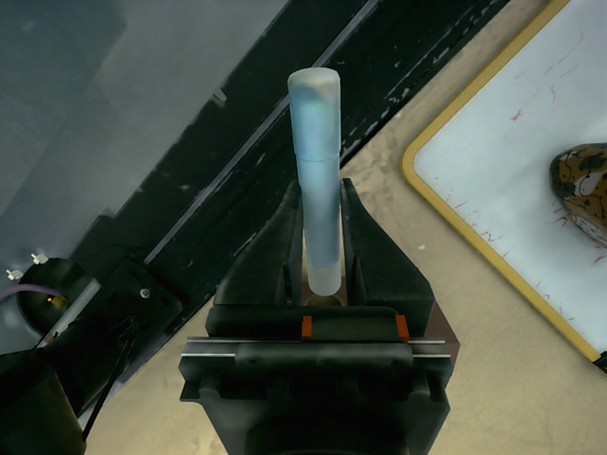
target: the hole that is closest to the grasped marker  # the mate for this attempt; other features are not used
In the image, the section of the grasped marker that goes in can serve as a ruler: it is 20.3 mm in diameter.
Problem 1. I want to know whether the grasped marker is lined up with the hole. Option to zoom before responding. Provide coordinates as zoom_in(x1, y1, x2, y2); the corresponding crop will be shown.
zoom_in(240, 150, 420, 330)
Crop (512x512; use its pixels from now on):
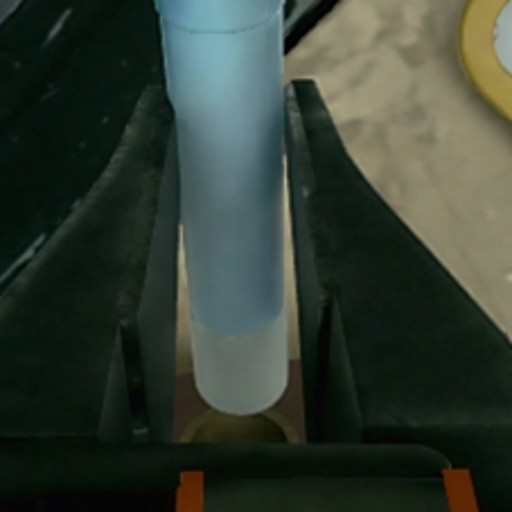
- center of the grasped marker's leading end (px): (241,382)
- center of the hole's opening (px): (238,447)
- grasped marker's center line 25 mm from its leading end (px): (237,302)
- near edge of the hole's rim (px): (242,487)
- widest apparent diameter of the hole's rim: 100 px
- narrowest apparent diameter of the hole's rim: 77 px
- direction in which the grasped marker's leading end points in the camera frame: [0.08, 0.77, 0.63]
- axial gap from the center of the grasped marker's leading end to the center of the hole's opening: 18.7 mm
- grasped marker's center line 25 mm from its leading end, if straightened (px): (233,296)
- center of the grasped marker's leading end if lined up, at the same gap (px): (232,390)
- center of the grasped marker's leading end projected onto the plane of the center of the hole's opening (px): (246,439)
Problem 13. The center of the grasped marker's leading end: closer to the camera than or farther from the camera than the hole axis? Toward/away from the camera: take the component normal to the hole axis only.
farther
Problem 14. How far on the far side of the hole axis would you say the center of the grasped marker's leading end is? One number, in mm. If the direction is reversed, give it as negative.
2.2
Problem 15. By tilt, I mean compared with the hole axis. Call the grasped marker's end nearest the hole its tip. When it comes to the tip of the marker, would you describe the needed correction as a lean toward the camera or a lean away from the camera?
Toward
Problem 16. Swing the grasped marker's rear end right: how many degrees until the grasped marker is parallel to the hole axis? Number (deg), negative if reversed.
-1
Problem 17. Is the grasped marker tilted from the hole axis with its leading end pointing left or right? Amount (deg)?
1° left
